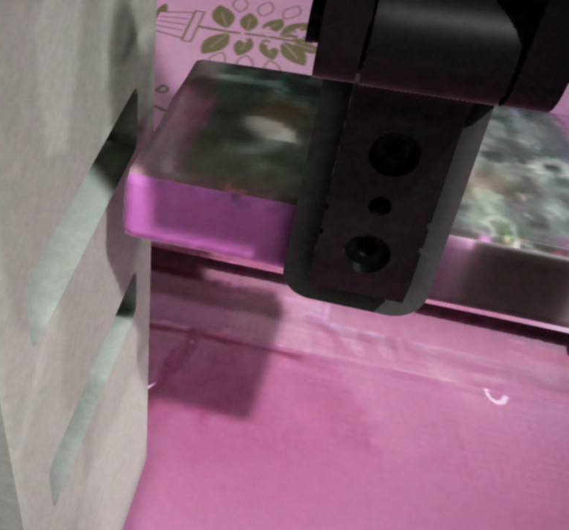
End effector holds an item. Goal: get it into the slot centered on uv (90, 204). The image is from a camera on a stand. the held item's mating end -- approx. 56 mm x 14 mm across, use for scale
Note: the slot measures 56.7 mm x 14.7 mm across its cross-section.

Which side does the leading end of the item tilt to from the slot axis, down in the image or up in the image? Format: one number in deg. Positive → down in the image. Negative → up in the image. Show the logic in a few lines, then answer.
Leading end at (160, 136)
50 mm back along its center line: (419, 183)
If it were straight, that would be at (420, 180)
The difference has a component of 2.5 px down in the image
At about 5.46 px/mm, that's 2.5 / 5.46 = 0.5 mm
Its rear end leans asin(0.5 / 50) = 1° that way, so its leading end points up in the image
Answer: -1

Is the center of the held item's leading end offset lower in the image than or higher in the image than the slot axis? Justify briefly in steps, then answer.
Leading end at (160, 136), slot at (90, 204)
Gap along the axis ≈ 4.3 mm
Pushed straight in, it lands at (139, 132)
Its miss has a component of 78.8 px up in the image
Scale that way ≈ 5.38 px/mm
Offset = 78.8 / 5.38 = 14.6 mm
Answer: Higher

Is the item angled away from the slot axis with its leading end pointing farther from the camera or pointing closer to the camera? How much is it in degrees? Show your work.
If it were straight, the item would be seen about 78° from end-on
It's seen about 79° from end-on
Its rear end leans 79 - 78 = 1° farther from the camera, so its leading end points closer to the camera
Answer: Closer, 1°

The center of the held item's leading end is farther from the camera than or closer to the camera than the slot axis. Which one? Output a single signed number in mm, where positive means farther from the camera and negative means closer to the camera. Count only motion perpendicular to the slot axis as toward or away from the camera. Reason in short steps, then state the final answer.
Leading end at (160, 136), slot at (90, 204)
Gap along the axis ≈ 4.3 mm
Pushed straight in, it lands at (139, 132)
Its miss has a component of 35.0 px farther from the camera
Scale that way ≈ 1.33 px/mm
Offset = 35.0 / 1.33 = 26.3 mm
Answer: +26.3

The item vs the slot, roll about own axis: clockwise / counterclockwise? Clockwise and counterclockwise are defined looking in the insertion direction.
Clockwise
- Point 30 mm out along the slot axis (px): (263, 238)
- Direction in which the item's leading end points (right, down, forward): [-0.95, -0.21, 0.23]
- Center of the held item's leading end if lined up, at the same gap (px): (114, 209)
